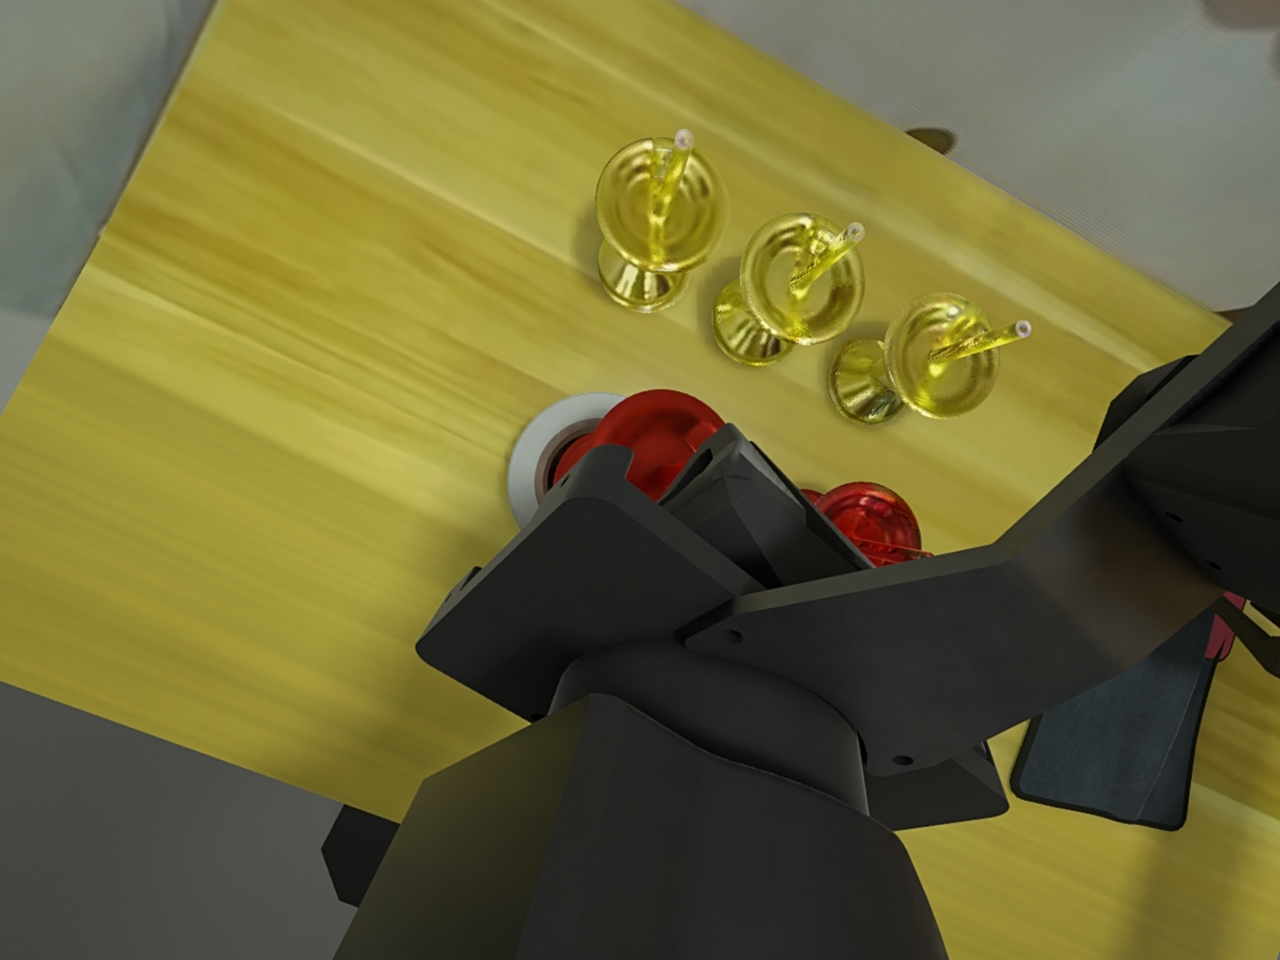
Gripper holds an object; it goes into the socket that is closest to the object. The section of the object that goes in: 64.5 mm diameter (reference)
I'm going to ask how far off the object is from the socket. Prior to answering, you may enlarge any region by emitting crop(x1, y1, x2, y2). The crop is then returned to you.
crop(480, 390, 690, 600)
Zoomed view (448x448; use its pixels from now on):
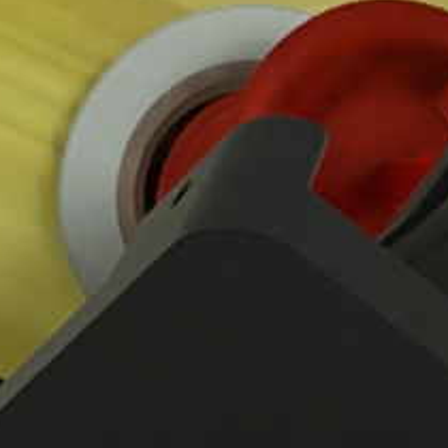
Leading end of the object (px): [278, 210]
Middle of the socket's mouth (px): [256, 197]
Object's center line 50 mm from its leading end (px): [354, 194]
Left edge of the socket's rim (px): [133, 198]
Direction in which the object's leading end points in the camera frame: [-0.38, 0.09, 0.92]

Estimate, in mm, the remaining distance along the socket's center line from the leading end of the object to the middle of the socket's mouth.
Unclear from nearly end-on: roughly 8 to 37 mm. A look from the side would settle it.
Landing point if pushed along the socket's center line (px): [275, 209]
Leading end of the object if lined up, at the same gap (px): [258, 198]

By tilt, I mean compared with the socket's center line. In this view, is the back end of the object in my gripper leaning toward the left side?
No

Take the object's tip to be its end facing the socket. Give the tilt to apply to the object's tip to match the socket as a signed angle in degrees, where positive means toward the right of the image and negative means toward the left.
+15.7°

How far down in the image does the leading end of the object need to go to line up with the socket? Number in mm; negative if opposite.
-3.1

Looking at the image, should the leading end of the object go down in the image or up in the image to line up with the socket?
Up

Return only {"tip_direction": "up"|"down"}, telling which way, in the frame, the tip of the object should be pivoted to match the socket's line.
{"tip_direction": "up"}

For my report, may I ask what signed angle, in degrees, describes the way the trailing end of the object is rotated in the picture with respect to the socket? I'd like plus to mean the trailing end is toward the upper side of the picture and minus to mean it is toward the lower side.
+4.9°
